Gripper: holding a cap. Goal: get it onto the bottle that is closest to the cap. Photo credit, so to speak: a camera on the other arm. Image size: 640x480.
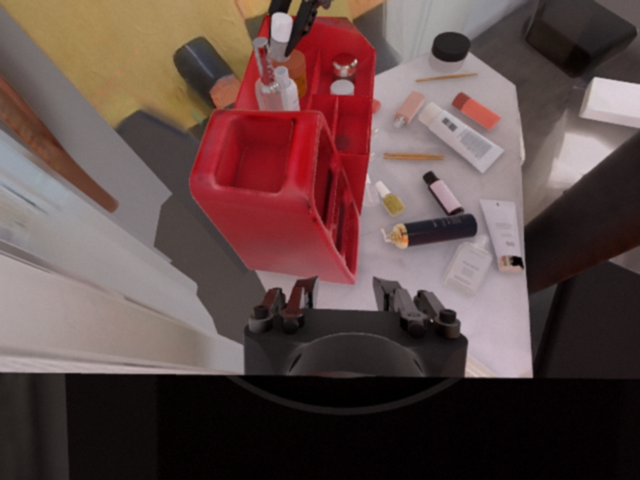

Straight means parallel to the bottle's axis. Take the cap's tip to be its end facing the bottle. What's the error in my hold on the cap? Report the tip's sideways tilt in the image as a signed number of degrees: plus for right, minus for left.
-13.8°
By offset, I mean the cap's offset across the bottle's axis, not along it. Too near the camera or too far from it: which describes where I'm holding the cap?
Too near the camera.
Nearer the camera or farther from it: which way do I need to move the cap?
Farther from it.
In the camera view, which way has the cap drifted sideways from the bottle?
To the right
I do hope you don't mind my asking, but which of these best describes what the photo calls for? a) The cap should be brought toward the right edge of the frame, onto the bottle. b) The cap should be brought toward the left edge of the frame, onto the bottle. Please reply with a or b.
b
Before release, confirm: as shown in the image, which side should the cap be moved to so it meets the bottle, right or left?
Left
